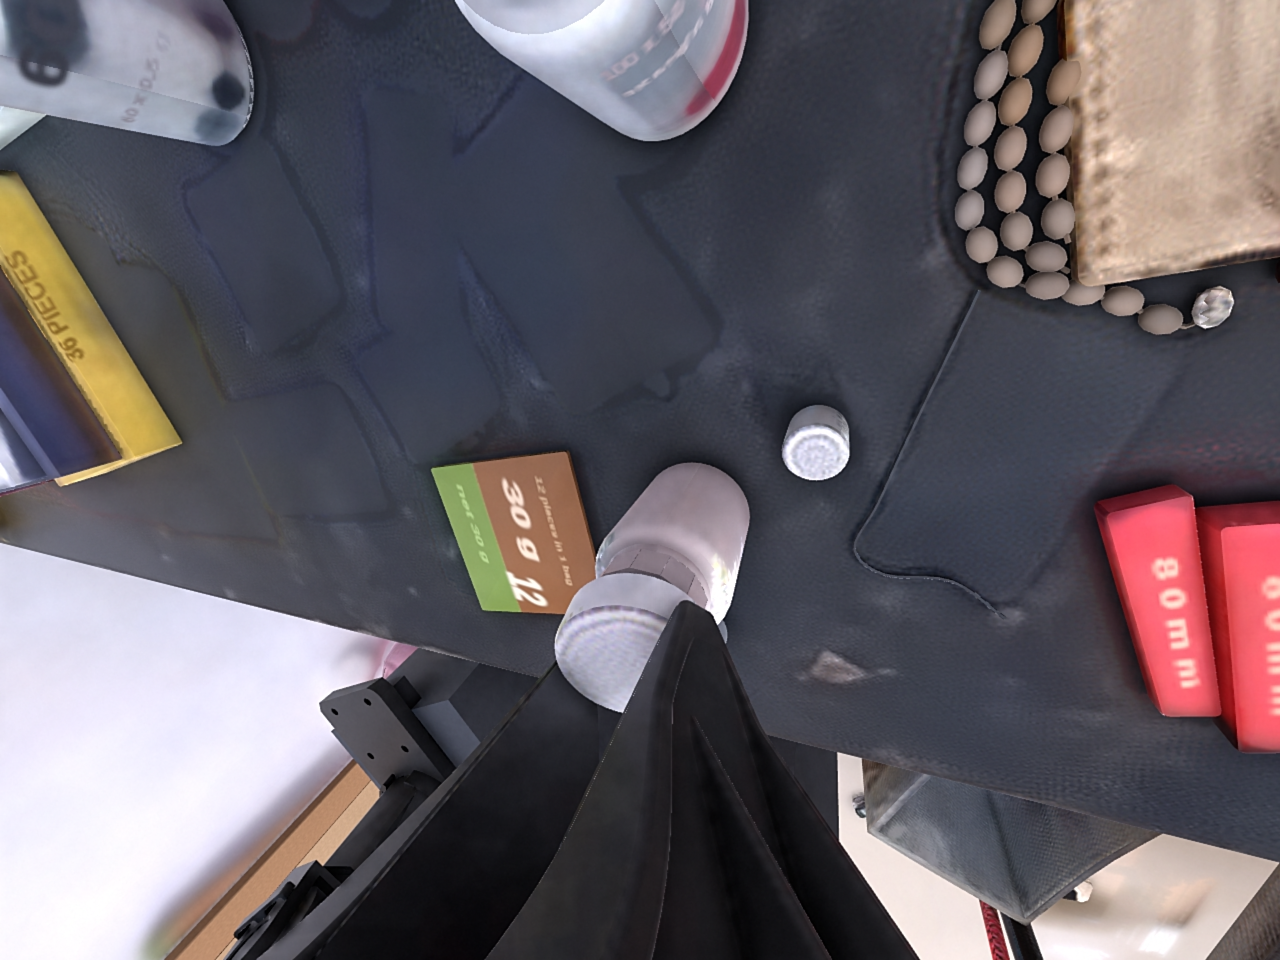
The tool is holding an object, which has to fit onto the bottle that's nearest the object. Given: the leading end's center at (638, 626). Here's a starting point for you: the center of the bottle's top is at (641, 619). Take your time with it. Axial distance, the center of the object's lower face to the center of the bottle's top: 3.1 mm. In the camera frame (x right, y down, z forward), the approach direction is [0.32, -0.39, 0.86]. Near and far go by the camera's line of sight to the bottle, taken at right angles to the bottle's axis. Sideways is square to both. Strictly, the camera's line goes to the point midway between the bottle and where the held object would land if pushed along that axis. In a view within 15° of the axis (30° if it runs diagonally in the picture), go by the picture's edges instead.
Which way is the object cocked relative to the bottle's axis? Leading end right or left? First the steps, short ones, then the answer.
Leading end at (638, 626)
10 mm back along its center line: (630, 655)
If it were straight, that would be at (625, 652)
The difference has a component of 6.7 px right
At about 4.15 px/mm, that's 6.7 / 4.15 = 1.6 mm
Its back end leans asin(1.6 / 10) = 9° that way, so its leading end points left
Answer: Left
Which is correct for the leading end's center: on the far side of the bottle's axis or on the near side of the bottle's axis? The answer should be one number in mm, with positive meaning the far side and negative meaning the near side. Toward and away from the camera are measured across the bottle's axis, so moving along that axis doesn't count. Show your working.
Leading end at (638, 626), bottle at (641, 619)
Gap along the axis ≈ 3.1 mm
Pushed straight on, it lands at (642, 618)
Its miss has a component of 0.9 px to the near side
Scale that way ≈ 2.82 px/mm
Offset = 0.9 / 2.82 = 0.3 mm
Answer: -0.3
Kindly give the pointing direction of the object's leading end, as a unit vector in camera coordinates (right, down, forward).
[0.18, -0.46, 0.87]
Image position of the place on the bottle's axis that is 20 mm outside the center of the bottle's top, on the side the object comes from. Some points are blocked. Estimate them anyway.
(614, 673)
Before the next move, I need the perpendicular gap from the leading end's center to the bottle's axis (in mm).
0.3
